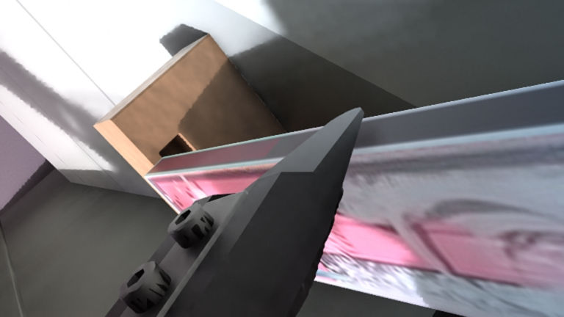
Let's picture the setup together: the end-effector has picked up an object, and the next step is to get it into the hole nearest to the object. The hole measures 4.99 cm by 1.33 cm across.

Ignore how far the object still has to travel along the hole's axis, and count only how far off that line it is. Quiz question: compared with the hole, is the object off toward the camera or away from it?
Toward it

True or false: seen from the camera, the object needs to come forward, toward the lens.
False

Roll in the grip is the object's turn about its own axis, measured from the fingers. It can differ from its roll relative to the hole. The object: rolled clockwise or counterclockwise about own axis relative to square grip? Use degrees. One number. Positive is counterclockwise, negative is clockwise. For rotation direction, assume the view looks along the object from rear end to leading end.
0

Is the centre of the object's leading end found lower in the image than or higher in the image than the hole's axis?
Lower

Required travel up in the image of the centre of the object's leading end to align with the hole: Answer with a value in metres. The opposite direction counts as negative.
0.0108

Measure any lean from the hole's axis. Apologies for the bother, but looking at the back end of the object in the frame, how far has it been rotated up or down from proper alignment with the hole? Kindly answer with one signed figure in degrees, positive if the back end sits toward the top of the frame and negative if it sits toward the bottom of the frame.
+3°

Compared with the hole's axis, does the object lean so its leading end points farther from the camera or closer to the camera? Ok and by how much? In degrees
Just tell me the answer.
Closer, 1 deg
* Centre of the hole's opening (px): (207, 185)
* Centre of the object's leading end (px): (194, 209)
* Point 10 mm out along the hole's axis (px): (217, 186)
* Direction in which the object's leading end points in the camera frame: [-0.55, 0.06, 0.83]
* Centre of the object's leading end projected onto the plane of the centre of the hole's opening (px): (187, 208)
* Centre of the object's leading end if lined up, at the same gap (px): (214, 185)
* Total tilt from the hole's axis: 4 deg
